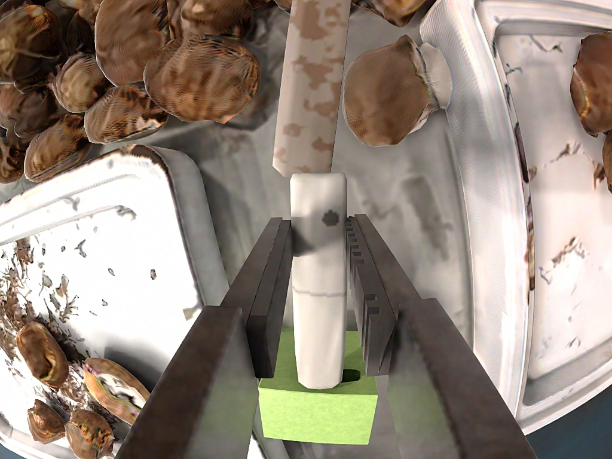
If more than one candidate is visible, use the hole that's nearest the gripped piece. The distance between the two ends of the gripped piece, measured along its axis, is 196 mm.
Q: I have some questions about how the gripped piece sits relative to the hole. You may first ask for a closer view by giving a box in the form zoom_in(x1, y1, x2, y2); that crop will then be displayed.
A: zoom_in(180, 219, 420, 459)
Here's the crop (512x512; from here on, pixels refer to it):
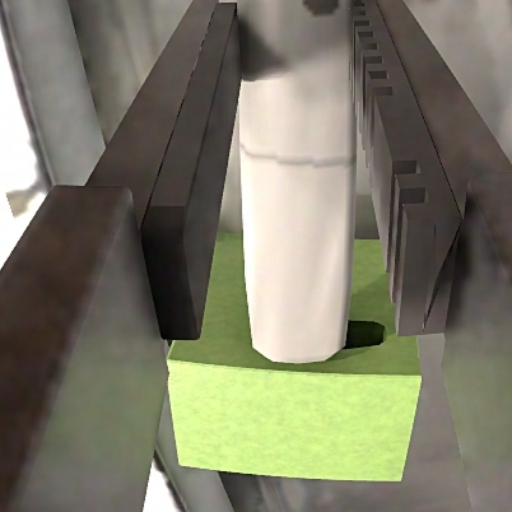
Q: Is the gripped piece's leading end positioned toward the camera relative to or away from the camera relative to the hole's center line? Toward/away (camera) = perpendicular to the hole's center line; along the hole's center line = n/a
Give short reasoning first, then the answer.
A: Leading end at [298, 355], hole at [342, 334]
Gap along the axis ≈ 3.0 mm
Pushed straight in, it lands at [298, 364]
Its miss has a component of 32.1 px toward the camera
Scale that way ≈ 2.86 px/mm
Offset = 32.1 / 2.86 = 11.2 mm
Final answer: toward
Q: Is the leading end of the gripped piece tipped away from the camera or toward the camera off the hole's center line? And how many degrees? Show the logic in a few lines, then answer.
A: If it were straight, the gripped piece would be seen about 47° from end-on
It's seen about 36° from end-on
Its tail end leans 47 - 36 = 11° toward the camera, so its leading end points away from the camera
Final answer: away, 11°
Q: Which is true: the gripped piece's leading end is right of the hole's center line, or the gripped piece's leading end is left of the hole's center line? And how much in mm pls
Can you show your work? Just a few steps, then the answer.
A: Leading end at [298, 355], hole at [342, 334]
Gap along the axis ≈ 3.0 mm
Pushed straight in, it lands at [298, 364]
Its miss has a component of 42.5 px left
Scale that way ≈ 4.43 px/mm
Offset = 42.5 / 4.43 = 9.6 mm
Final answer: left, 9.6 mm
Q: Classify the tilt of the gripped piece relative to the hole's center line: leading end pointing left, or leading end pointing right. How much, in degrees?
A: 0°
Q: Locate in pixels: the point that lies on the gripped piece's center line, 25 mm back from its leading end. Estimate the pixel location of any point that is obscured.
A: [299, 280]
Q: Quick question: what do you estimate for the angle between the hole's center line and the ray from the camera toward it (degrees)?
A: 49°
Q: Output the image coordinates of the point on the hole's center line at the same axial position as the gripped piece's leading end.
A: [343, 324]
